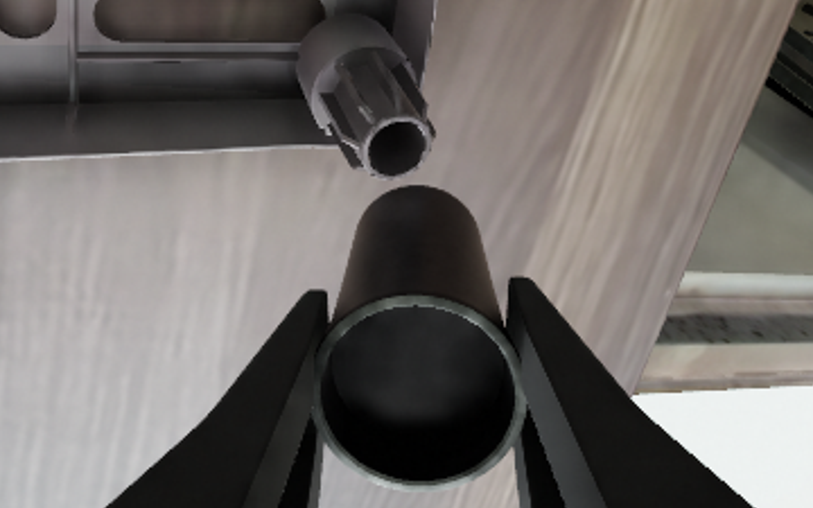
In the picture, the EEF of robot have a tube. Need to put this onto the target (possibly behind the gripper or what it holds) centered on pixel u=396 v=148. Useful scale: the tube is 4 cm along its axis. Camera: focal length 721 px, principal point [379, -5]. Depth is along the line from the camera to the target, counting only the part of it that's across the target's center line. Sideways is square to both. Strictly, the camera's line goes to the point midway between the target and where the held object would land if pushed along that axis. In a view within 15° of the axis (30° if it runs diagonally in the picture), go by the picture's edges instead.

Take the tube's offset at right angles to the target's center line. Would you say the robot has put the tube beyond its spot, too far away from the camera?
Yes

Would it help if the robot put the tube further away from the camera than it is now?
No

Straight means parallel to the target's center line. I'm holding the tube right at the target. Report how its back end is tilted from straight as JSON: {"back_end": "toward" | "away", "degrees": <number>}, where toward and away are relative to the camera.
{"back_end": "toward", "degrees": 19}

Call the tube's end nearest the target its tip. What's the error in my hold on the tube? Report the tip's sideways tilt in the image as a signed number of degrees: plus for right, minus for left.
13°

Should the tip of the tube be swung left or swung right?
It should be swung left.
